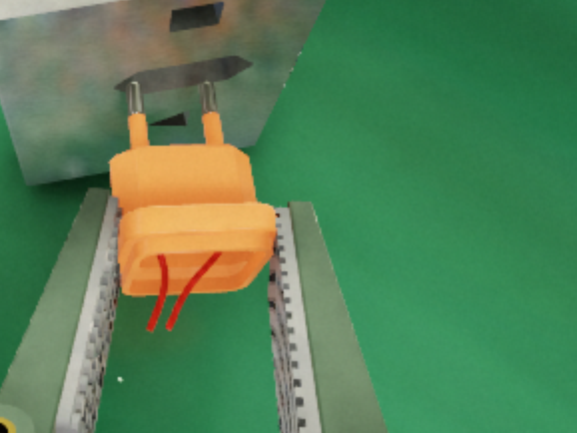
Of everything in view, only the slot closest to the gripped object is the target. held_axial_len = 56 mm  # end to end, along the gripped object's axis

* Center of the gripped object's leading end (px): [169, 83]
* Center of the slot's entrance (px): [183, 76]
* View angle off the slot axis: 69.5°
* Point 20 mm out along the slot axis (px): [202, 154]
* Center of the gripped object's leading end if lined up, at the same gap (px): [185, 84]
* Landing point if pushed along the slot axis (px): [167, 74]
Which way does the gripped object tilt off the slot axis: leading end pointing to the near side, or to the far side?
Far side
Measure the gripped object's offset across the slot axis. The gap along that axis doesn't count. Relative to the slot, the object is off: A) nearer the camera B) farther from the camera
A
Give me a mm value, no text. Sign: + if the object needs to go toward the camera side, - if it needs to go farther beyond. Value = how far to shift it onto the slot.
-3.5
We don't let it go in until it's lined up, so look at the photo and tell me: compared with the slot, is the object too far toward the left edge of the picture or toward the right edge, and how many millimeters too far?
Toward the left edge, 3.7 mm
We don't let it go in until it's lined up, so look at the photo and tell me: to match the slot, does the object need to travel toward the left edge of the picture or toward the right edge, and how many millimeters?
Toward the right edge, 3.7 mm
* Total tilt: 9.9°
